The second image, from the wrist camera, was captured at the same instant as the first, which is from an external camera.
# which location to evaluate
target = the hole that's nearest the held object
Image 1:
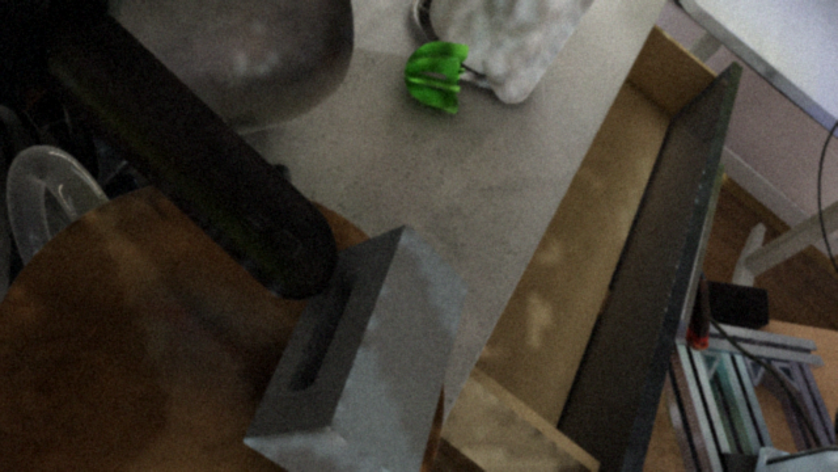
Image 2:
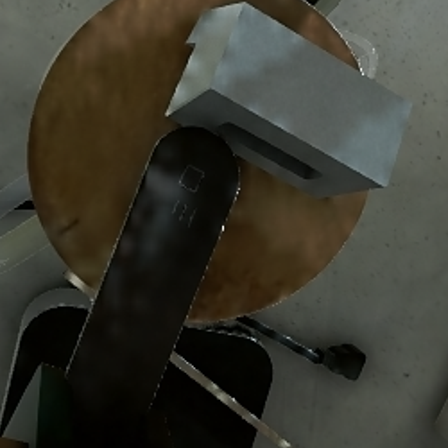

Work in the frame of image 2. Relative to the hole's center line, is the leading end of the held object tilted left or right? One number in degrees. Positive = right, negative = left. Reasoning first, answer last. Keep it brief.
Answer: Leading end at (210, 133)
50 mm back along its center line: (137, 315)
If it were straight, that would be at (135, 316)
The difference has a component of 1.4 px right
At about 4.33 px/mm, that's 1.4 / 4.33 = 0.3 mm
Its back end leans asin(0.3 / 50) = 0° that way
Answer: 0
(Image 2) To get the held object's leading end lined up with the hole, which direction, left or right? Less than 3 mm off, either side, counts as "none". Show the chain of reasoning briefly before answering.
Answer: Leading end at (210, 133), hole at (269, 152)
Gap along the axis ≈ 1.0 mm
Pushed straight in, it lands at (212, 130)
Its miss has a component of 61.7 px left
Scale that way ≈ 3.95 px/mm
Offset = 61.7 / 3.95 = 15.6 mm
Answer: Right
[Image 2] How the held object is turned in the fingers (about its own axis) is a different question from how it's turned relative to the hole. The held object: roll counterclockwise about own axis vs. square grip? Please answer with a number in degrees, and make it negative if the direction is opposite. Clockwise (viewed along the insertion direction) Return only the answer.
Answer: -1
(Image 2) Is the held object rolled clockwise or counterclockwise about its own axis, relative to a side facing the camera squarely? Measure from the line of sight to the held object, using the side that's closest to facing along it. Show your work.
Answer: Across its leading end, its midline runs from (191, 122) to (230, 144)
Square to the camera, that would run from (189, 124) to (232, 141)
So it's rolled about 19° clockwise
Answer: Clockwise
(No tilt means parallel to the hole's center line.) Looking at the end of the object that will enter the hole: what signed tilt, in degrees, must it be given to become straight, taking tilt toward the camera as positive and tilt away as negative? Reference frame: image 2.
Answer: 3°
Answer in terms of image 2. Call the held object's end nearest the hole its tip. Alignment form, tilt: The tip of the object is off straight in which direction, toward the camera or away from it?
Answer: The tip is off straight by 3° away from the camera.
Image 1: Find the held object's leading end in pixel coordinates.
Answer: (328, 279)
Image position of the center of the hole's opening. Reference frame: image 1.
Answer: (324, 329)
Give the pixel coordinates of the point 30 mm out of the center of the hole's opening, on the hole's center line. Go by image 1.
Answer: (216, 241)
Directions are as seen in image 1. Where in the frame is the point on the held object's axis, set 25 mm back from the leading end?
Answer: (252, 207)
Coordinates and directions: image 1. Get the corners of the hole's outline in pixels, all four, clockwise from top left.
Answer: (334, 280), (360, 271), (312, 388), (285, 393)
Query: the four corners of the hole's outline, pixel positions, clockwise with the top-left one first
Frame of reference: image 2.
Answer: (213, 128), (229, 120), (327, 175), (306, 180)
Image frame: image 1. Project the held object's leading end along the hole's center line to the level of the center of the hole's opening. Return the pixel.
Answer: (331, 282)
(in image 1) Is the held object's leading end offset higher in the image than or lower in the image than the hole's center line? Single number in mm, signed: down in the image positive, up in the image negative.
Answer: -8.9
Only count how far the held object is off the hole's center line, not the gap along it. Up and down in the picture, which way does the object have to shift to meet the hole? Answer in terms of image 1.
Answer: Down
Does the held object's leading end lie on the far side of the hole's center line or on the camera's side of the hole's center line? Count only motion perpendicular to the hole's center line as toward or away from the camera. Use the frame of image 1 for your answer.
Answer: Far side
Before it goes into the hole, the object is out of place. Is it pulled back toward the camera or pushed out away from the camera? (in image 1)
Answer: Pushed out
